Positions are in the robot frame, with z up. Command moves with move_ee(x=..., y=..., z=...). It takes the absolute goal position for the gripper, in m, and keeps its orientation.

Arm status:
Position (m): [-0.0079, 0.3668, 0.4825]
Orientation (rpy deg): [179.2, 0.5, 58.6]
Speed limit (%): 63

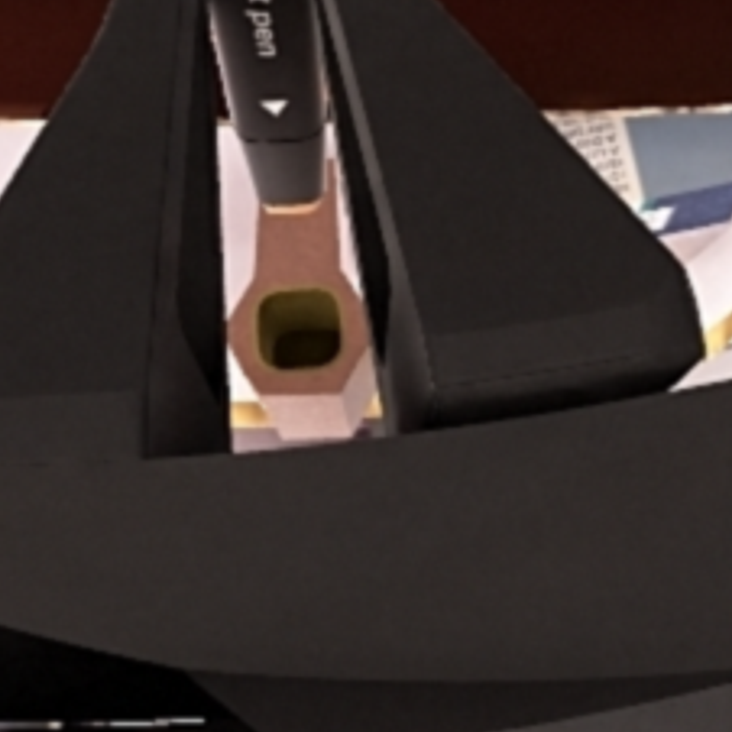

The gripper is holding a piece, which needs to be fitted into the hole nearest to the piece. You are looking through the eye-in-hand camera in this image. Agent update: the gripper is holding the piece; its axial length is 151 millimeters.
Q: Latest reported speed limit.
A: 63%

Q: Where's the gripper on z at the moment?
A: 0.4825 m

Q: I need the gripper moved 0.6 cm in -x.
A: move_ee(x=-0.0139, y=0.3668, z=0.4825)
